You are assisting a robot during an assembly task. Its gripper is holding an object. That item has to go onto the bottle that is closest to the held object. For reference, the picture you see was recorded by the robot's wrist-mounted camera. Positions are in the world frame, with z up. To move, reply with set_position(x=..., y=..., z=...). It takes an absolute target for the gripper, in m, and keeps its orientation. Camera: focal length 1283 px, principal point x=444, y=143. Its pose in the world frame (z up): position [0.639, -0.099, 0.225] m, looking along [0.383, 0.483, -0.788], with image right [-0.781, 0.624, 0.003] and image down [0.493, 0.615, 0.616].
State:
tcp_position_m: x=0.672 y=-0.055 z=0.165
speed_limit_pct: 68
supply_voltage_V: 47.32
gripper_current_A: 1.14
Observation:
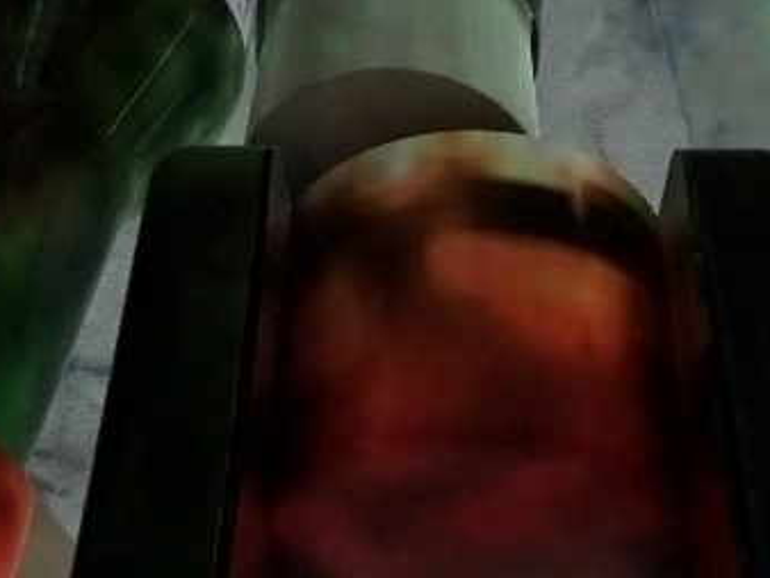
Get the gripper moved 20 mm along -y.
set_position(x=0.672, y=-0.075, z=0.165)
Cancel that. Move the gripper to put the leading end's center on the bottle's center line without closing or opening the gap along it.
set_position(x=0.676, y=-0.058, z=0.165)
